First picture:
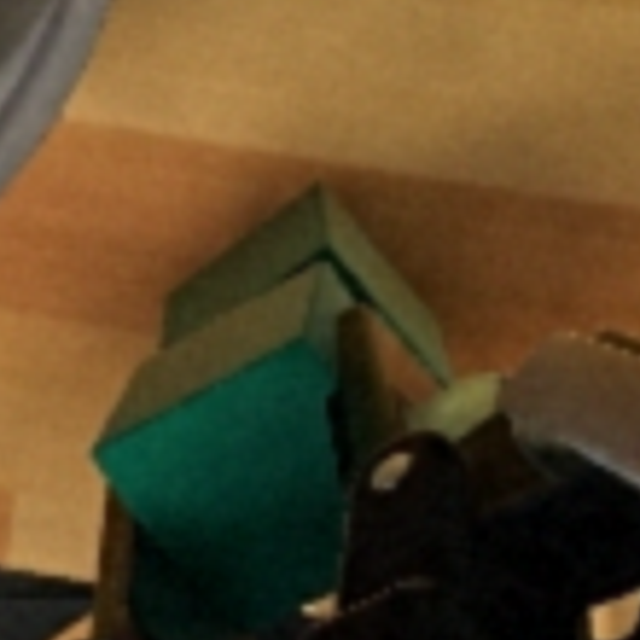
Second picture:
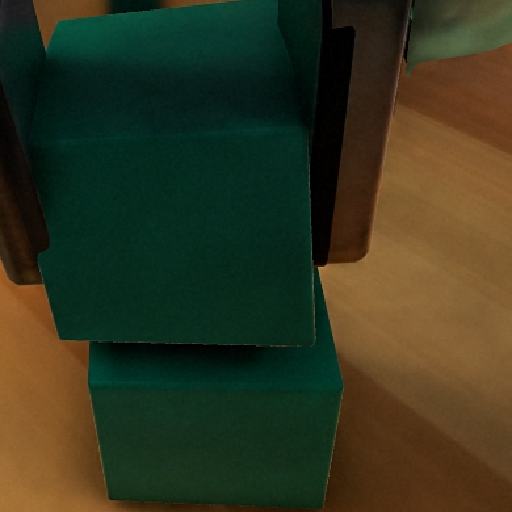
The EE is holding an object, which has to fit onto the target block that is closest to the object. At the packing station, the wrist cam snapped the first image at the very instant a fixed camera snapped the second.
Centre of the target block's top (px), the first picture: (308, 390)
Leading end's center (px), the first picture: (290, 402)
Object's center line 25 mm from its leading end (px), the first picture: (267, 484)
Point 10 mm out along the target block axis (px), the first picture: (311, 423)
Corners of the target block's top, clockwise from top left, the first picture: (152, 372), (330, 244), (462, 405), (288, 524)
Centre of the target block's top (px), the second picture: (204, 289)
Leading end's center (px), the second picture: (187, 260)
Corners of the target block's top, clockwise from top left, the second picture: (96, 213), (307, 207), (345, 390), (85, 384)
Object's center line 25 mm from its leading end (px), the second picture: (164, 95)
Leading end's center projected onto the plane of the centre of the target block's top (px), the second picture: (188, 280)
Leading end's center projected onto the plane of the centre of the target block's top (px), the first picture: (289, 389)
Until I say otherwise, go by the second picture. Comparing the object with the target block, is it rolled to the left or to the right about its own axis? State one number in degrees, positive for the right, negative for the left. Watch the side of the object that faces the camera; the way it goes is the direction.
-5
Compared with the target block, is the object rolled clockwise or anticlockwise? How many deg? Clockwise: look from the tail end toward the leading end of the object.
Clockwise, 5°
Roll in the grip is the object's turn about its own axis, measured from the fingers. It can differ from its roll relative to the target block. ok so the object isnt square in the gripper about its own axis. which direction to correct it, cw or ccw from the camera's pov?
ccw
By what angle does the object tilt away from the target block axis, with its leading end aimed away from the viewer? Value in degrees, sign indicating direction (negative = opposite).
-6
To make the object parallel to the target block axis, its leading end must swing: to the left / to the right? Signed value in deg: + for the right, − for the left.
-5
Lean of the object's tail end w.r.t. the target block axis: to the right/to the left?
Left
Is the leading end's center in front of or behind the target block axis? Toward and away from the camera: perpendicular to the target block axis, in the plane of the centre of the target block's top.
Behind
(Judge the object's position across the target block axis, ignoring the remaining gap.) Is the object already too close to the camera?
No
